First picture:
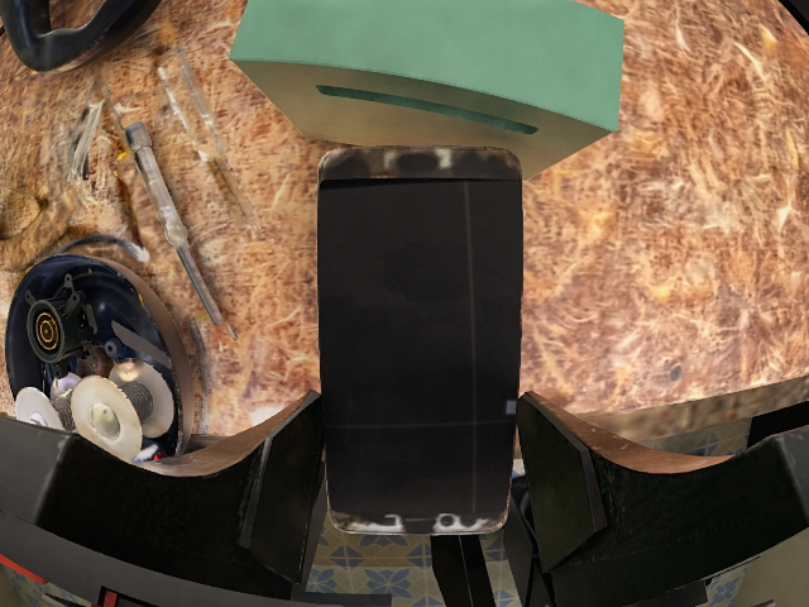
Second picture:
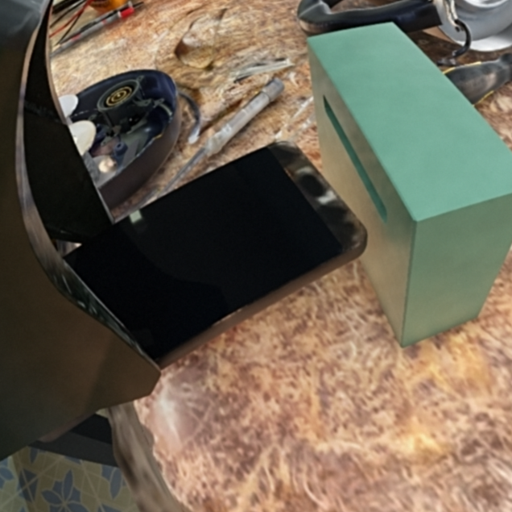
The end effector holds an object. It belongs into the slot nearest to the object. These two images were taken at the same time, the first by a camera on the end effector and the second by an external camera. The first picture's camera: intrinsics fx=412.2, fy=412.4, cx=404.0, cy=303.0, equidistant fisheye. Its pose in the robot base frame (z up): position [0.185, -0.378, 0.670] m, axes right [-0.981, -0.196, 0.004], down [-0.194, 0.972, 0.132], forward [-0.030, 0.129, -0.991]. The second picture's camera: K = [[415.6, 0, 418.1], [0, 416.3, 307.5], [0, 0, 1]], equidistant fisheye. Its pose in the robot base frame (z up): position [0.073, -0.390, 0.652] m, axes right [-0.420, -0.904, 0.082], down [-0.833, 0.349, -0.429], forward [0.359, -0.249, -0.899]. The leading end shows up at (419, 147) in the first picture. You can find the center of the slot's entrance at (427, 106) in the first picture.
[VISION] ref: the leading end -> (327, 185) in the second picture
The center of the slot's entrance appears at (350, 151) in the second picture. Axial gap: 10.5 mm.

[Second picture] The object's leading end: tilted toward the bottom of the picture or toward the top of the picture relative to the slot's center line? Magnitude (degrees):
Up, 6°

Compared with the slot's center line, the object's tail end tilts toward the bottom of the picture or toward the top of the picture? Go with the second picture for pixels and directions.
Down
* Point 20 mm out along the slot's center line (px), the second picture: (299, 166)

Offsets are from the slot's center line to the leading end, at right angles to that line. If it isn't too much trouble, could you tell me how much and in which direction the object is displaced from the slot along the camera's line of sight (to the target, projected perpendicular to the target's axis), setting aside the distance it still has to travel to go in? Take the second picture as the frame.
11 mm away from the camera

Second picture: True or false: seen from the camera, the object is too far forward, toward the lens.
False
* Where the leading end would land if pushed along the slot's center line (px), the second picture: (352, 178)
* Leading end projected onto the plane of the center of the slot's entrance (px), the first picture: (425, 120)

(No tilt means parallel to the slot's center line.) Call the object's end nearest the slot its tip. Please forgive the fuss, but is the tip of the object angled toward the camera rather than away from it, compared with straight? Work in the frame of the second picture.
No
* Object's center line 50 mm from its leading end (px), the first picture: (420, 289)

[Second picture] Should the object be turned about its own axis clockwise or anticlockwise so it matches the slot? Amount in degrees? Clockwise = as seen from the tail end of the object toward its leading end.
Clockwise, 1°
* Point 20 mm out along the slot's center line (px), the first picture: (415, 164)
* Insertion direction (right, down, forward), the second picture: [0.90, -0.35, 0.25]
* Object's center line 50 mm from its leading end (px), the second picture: (214, 241)
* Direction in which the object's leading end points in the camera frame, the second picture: [0.80, -0.49, 0.36]

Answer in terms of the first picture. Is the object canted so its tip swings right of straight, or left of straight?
Left

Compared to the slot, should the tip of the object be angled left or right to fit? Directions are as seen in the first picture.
Right.
